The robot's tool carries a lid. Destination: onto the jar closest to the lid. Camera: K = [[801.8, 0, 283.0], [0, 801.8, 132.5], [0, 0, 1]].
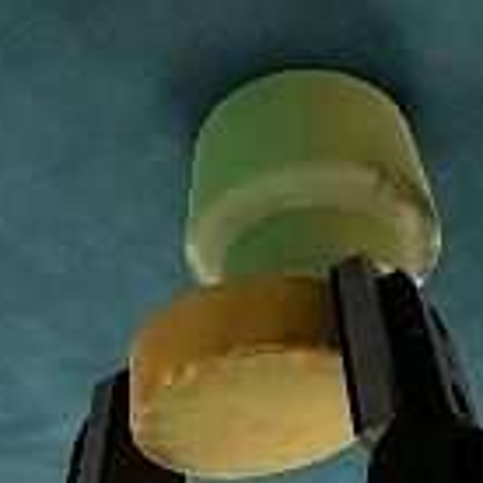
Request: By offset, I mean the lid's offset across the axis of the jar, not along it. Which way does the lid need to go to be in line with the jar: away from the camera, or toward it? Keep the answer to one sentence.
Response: It needs to go away from the camera.
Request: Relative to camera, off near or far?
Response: Near
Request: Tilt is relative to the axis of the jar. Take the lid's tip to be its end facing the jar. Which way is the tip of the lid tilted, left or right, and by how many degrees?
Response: Left, 6 degrees
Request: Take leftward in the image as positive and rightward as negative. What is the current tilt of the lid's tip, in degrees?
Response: 6°
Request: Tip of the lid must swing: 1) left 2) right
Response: 2
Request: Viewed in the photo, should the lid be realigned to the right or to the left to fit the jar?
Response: Right
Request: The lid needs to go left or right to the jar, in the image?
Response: Right
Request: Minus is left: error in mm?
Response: -13.9 mm
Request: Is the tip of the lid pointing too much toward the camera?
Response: Yes
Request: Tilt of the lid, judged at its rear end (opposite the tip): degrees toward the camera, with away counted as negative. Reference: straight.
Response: -3°
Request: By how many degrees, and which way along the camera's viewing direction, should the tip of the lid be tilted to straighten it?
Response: 3° away from the camera
